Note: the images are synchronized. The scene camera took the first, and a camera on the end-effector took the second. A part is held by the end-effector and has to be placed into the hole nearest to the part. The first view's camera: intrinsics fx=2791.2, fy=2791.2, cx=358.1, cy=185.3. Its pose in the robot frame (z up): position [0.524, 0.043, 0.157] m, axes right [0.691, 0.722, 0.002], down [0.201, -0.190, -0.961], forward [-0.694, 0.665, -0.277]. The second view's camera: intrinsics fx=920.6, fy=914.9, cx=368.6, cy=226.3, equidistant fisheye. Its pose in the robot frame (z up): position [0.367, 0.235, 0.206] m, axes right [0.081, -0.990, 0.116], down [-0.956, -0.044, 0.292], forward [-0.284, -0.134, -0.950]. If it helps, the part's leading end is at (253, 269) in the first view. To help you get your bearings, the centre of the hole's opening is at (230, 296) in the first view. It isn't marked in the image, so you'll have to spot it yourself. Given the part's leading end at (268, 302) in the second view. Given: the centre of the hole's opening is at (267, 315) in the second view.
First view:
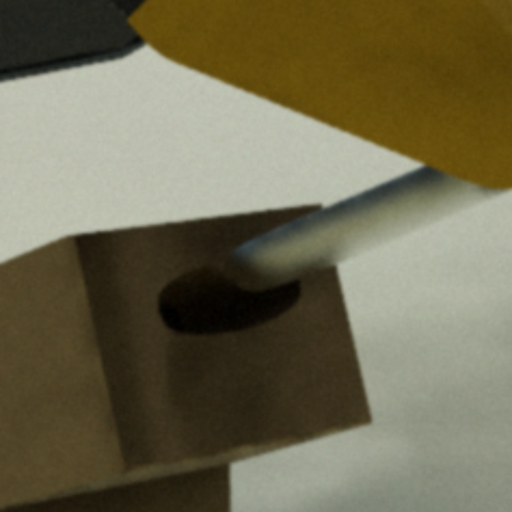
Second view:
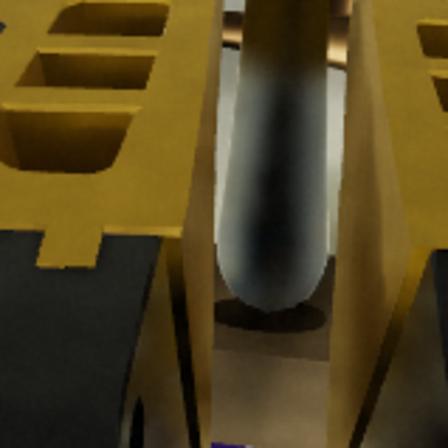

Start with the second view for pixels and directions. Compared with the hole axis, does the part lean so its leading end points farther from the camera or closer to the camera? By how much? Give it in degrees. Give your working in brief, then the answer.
Leading end at (268, 302)
30 mm back along its center line: (279, 164)
If it were straight, that would be at (279, 159)
The difference has a component of 5.0 px closer to the camera
At about 4.43 px/mm, that's 5.0 / 4.43 = 1.1 mm
Its rear end leans asin(1.1 / 30) = 2° that way, so its leading end points farther from the camera
Answer: farther, 2°
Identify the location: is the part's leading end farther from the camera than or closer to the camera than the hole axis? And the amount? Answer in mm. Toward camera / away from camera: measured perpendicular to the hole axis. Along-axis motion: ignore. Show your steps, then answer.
The second view: leading end at (268, 302), hole at (267, 315)
The first view: leading end at (253, 269), hole at (230, 296)
Let g be the gap along the axis, d the offset away from the second view's camera, and s the offset to the right in the second view
s ≈ 0.1 mm
In the second view it looks 2.0 mm out along the axis: 0.66 g + 0.75 d = 2.0
In the first view it looks -1.8 mm across the axis (down is positive): 1.0 d - 0.09 s = -1.8
Solving: g = 5.1 mm, d = -1.8 mm
Answer: closer, 1.8 mm
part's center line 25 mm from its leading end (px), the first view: (399, 206)
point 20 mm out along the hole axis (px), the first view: (345, 255)
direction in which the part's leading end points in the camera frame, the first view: [-0.61, 0.27, 0.74]
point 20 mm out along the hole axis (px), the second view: (273, 228)
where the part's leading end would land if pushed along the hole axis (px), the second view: (267, 323)
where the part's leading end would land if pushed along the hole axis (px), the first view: (225, 279)
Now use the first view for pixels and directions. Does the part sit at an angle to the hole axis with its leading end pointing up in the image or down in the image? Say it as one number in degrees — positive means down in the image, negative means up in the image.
2
